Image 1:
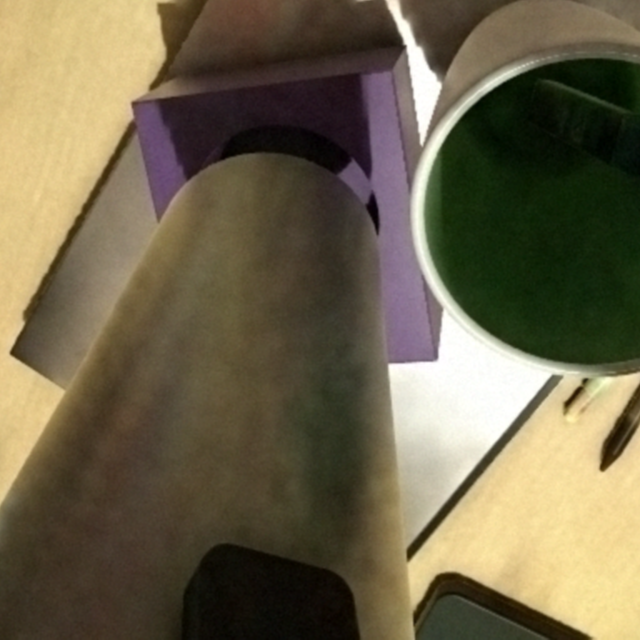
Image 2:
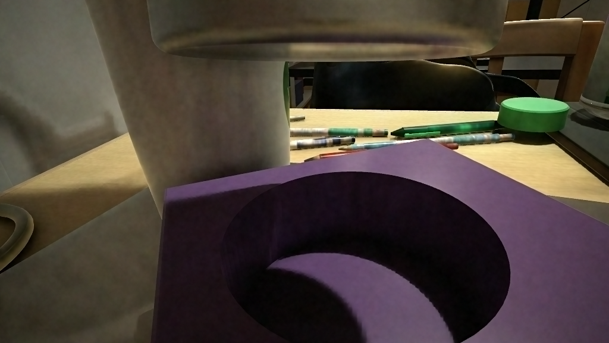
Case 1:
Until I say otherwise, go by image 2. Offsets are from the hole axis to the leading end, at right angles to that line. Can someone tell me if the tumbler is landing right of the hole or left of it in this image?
It's landing left of it.
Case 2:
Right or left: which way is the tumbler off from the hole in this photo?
It's off to the left.
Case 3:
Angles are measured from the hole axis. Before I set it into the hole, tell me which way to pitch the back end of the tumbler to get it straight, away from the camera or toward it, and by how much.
Toward the camera by 9.7°
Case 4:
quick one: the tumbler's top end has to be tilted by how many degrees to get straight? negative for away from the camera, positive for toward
+9.7°
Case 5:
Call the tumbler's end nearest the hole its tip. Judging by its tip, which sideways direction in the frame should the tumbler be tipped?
Right
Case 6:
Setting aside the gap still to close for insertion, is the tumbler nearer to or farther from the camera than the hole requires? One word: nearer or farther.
farther
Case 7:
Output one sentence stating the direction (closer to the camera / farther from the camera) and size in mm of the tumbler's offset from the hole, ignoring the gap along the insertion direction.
The tumbler is 5 mm farther from the camera.
